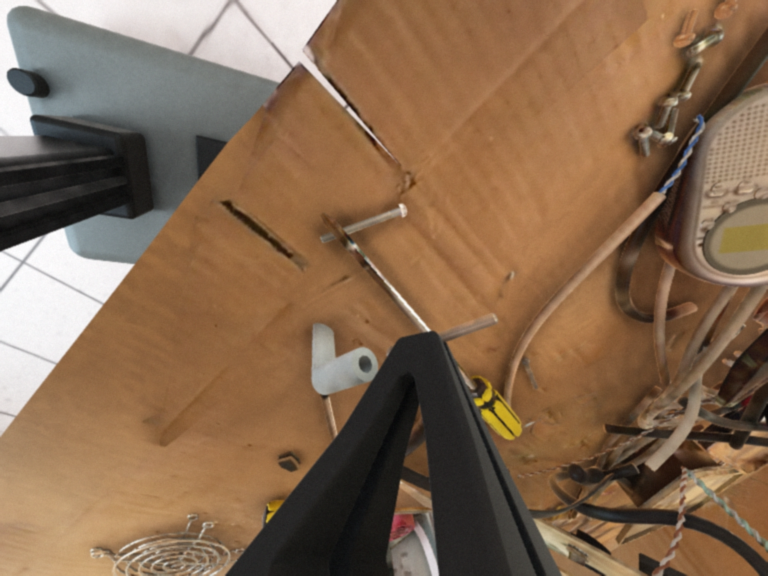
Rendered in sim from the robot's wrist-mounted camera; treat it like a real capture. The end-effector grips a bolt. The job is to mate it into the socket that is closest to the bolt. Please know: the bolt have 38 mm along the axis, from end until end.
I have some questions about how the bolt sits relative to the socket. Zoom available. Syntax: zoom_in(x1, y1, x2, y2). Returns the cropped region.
zoom_in(320, 290, 480, 450)
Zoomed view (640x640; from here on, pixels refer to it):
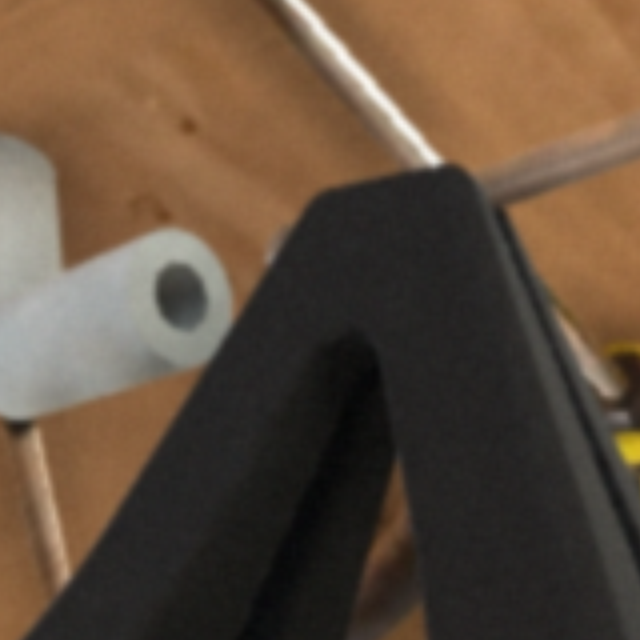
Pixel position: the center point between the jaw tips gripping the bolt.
(407, 193)
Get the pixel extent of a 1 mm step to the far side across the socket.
8.0
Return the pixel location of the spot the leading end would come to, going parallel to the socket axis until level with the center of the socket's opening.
(182, 300)
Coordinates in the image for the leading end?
(275, 265)
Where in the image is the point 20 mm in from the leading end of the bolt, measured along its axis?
(483, 189)
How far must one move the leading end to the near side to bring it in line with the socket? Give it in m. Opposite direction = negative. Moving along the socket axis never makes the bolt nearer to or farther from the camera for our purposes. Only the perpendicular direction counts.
-0.0001
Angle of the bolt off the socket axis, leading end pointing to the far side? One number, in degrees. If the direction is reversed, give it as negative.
-14
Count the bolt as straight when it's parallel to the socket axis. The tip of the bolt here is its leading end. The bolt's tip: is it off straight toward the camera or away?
Toward, by 14°.
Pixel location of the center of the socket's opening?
(181, 295)
